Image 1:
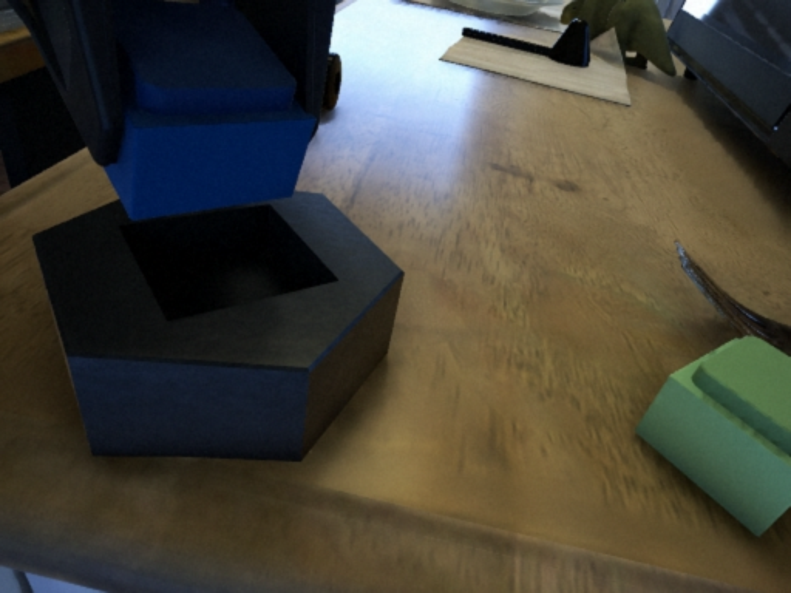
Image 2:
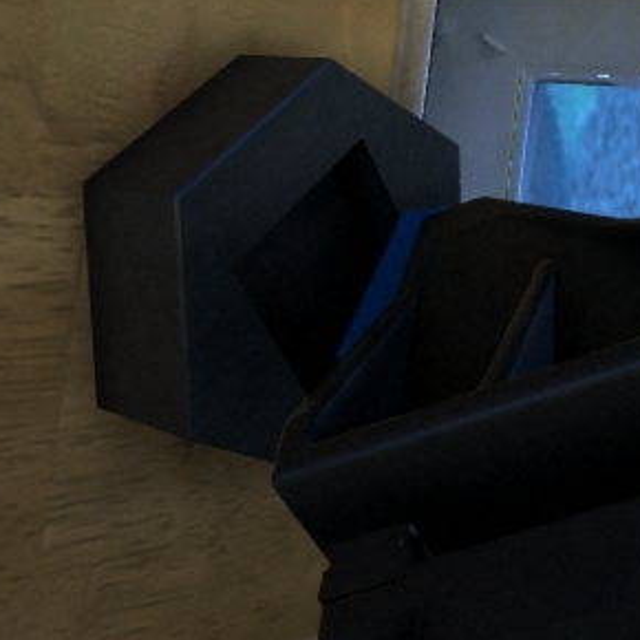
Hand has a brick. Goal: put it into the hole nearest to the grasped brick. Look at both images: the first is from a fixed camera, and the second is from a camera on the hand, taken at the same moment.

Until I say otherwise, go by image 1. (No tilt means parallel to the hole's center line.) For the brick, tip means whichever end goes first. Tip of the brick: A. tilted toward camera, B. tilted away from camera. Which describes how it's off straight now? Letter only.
B
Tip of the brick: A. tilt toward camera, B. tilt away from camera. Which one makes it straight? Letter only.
A
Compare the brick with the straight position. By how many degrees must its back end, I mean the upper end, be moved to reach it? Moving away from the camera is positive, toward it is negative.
+14°
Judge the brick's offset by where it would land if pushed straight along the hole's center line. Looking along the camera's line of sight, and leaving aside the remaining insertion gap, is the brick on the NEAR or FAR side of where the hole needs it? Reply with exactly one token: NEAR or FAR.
FAR
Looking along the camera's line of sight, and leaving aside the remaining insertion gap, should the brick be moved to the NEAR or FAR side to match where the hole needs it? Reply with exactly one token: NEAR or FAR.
NEAR
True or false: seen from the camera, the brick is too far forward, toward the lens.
False
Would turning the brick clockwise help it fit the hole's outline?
Yes.
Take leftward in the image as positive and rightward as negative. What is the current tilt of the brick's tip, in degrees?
8°
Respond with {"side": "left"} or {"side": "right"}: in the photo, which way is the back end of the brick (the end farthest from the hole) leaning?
{"side": "right"}
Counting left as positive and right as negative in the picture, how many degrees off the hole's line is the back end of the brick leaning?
-8°
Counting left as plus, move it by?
-7.5 mm
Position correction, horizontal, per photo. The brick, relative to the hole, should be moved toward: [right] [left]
Right
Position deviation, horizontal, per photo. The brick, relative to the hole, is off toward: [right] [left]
Left
